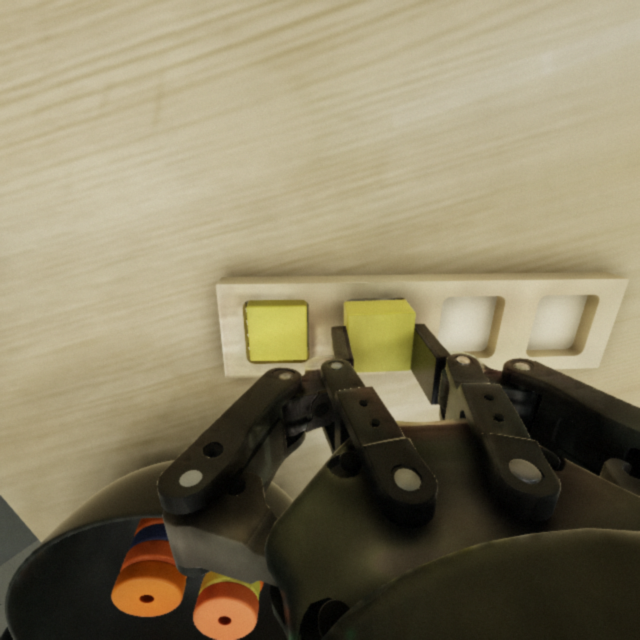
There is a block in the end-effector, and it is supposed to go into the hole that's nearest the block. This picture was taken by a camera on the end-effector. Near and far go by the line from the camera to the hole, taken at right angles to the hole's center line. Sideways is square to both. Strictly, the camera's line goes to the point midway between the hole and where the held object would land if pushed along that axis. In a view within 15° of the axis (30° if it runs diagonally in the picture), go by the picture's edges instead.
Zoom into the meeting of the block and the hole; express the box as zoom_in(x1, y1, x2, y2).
zoom_in(270, 230, 410, 370)
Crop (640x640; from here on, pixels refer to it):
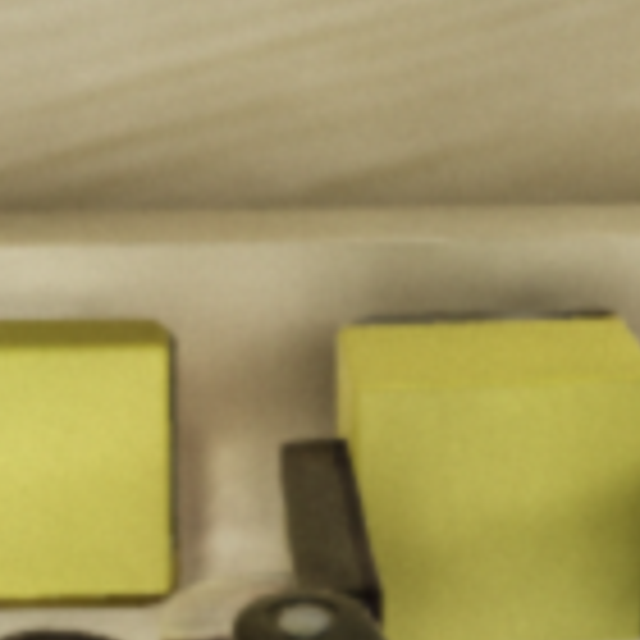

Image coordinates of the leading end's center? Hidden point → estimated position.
(474, 448)

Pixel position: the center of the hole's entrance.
(479, 460)

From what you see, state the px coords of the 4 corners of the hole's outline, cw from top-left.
(339, 314), (637, 309), (608, 595), (331, 603)

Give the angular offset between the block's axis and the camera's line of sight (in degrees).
27 degrees

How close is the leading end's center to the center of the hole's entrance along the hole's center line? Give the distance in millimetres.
7.8 mm

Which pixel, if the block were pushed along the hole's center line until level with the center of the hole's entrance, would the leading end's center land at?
(460, 421)

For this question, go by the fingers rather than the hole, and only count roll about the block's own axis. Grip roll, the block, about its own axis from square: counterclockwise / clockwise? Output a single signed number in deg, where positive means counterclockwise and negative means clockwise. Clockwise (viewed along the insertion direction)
0

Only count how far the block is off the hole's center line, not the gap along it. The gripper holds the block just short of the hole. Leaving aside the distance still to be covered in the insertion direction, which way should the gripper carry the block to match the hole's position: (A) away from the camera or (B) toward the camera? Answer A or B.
A

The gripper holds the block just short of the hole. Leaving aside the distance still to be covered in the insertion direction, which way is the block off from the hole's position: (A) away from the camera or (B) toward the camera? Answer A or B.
B

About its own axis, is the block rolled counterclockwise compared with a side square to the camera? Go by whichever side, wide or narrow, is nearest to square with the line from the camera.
No

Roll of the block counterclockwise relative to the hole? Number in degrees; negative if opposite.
1

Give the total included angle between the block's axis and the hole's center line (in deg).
2 degrees
